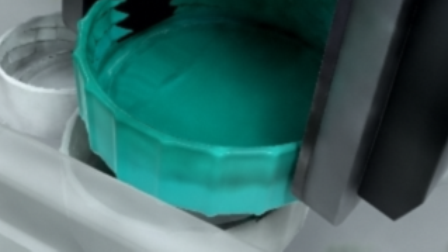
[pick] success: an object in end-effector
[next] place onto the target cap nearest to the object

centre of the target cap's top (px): (200, 128)
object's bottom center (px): (230, 101)
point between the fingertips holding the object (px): (231, 85)
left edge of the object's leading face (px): (83, 90)
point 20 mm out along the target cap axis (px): (208, 21)
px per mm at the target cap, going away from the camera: 4.3
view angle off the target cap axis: 49.0°
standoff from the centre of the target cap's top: 10 mm
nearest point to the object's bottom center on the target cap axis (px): (204, 74)
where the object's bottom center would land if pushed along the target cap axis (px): (224, 156)
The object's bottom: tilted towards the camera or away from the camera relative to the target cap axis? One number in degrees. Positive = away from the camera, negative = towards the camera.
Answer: +5.7
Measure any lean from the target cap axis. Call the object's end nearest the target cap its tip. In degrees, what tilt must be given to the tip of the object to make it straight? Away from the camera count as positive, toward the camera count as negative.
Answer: -5.7°
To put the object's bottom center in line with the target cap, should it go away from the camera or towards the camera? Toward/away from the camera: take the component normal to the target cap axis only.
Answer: away
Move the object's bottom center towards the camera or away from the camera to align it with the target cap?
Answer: away
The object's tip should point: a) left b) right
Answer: b
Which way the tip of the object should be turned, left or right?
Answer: It should be turned to the right.
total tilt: 6.3°
